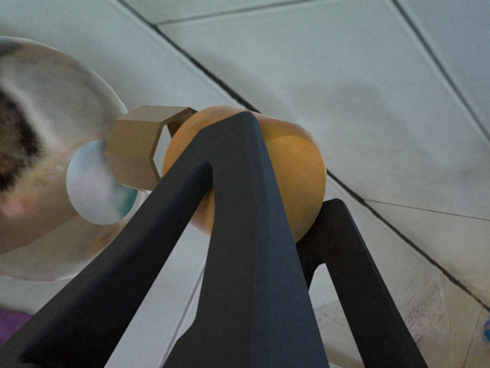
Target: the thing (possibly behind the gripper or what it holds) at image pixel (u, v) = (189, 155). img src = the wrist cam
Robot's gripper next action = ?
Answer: Swing the held cap's tail end 11° up in the image and 5° farther from the camera, pivoting on its leading end. Move the held cap 2.0 mm up in the image and 3.1 mm farther from the camera. Then slide it straight on.
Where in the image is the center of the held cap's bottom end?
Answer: x=217, y=166
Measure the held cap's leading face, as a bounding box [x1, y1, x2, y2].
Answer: [162, 104, 266, 225]
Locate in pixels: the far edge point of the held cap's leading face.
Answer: x=264, y=174
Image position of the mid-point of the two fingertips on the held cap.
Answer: x=276, y=167
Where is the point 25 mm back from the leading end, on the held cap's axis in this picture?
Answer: x=274, y=196
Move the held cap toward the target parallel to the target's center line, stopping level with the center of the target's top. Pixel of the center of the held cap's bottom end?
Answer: x=180, y=161
